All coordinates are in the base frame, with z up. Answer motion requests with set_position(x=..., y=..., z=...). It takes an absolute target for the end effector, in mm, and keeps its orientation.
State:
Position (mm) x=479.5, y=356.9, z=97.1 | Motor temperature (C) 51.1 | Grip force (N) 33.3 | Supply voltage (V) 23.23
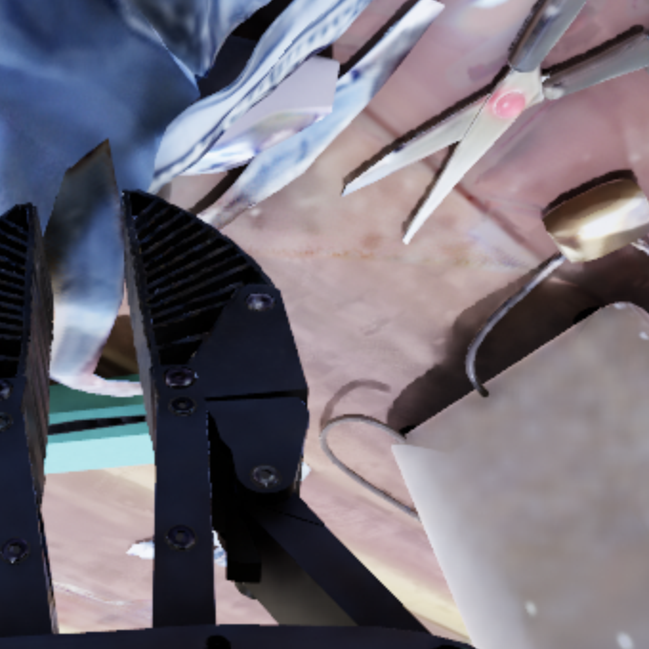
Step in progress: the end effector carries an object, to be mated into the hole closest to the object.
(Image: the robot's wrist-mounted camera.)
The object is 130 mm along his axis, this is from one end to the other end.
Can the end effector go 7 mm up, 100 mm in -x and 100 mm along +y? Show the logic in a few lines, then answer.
Now at x=479.5, y=356.9, z=97.1
Move by x=-100.0, y=100.0, z=7.0
x: 479.5 - 100.0 = 379.5
y: 356.9 + 100.0 = 456.9
z: 97.1 + 7.0 = 104.1
=> set_position(x=379.5, y=456.9, z=104.1)
